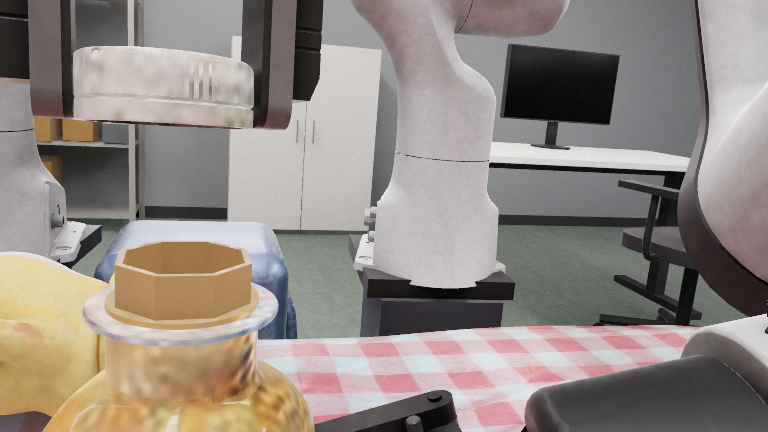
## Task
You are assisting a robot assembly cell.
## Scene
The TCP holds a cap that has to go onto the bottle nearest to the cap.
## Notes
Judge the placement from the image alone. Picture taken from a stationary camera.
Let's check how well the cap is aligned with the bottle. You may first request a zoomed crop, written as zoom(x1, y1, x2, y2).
zoom(0, 0, 360, 360)
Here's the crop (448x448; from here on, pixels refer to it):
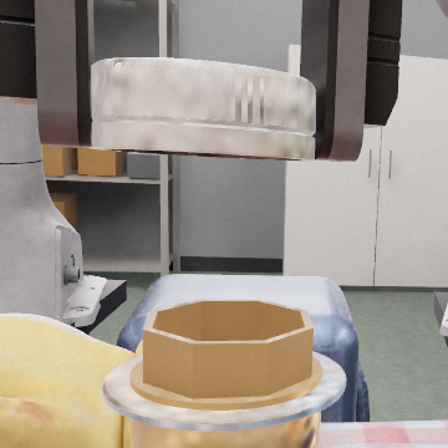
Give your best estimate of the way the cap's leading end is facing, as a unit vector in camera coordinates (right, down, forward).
[-0.05, 0.99, 0.11]
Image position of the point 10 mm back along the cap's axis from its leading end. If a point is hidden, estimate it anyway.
(207, 94)
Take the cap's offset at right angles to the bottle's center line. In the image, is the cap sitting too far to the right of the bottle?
No
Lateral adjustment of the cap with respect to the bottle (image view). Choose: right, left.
Right
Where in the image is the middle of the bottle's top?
(230, 318)
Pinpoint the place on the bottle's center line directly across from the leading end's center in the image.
(232, 155)
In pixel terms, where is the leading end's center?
(206, 155)
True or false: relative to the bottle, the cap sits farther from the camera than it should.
False
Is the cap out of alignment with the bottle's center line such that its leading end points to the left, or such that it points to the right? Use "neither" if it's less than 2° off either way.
neither
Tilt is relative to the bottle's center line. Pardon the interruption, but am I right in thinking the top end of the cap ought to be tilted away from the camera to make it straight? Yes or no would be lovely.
No
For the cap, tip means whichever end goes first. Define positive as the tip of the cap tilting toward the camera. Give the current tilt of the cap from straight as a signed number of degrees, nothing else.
6
